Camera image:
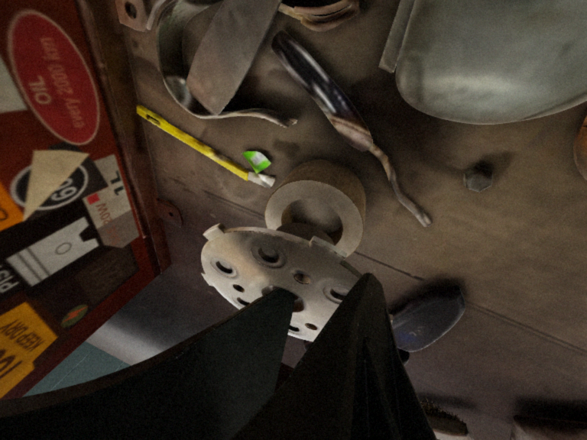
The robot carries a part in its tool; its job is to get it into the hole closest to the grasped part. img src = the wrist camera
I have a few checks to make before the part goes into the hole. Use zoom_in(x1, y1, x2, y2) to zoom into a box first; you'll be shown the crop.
zoom_in(230, 140, 400, 310)
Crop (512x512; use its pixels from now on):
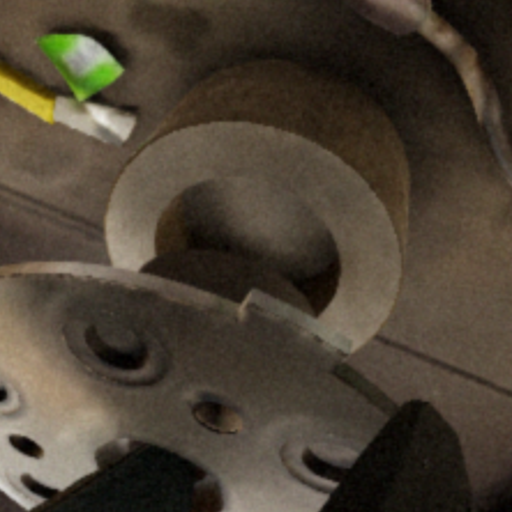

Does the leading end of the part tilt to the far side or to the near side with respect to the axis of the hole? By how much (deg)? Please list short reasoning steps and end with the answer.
Leading end at (222, 322)
30 mm back along its center line: (180, 426)
If it were straight, that would be at (182, 416)
The difference has a component of 11.3 px to the far side
At about 3.0 px/mm, that's 11.3 / 3.0 = 3.8 mm
Its tail end leans asin(3.8 / 30) = 7° that way, so its leading end points to the near side
So: 7 degrees to the near side
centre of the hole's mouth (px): (243, 261)
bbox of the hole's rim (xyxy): [154, 177, 340, 334]
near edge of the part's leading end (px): (249, 257)
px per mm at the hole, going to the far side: 2.8
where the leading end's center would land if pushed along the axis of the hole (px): (247, 260)
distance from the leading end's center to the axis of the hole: 1.3 mm
